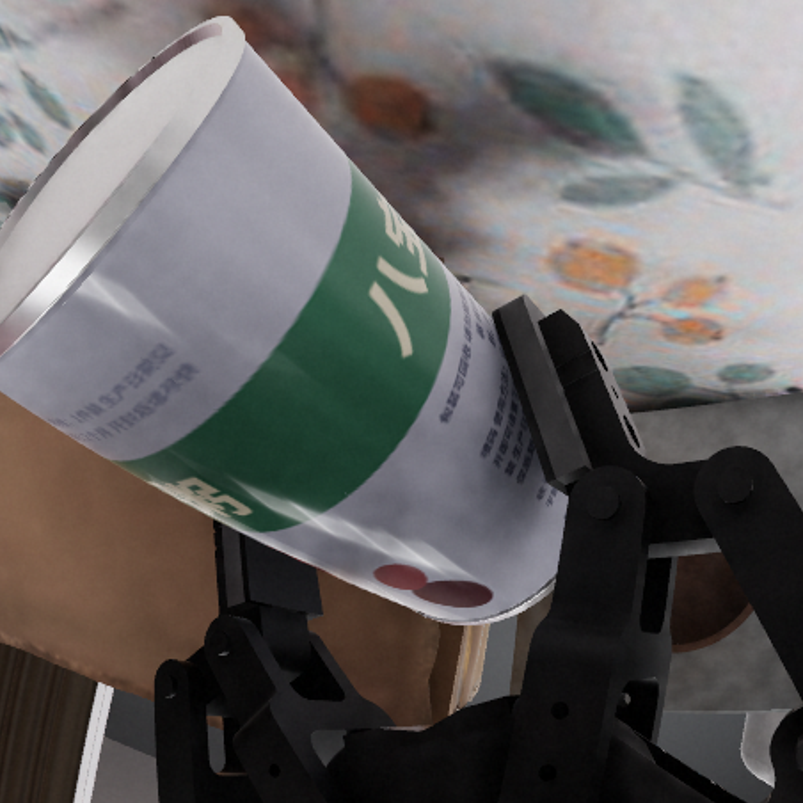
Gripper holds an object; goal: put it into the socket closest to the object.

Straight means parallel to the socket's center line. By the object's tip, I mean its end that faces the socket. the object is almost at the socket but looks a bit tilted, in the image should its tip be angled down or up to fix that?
its tip should be angled up.

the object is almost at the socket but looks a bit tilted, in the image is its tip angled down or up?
its tip is angled down.

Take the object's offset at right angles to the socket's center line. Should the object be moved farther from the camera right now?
No

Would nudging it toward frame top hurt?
No

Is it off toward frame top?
No

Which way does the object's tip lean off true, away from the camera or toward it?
Toward

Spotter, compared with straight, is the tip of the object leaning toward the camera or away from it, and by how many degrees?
Toward the camera, 5.8°

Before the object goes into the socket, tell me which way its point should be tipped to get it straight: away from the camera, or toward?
Away
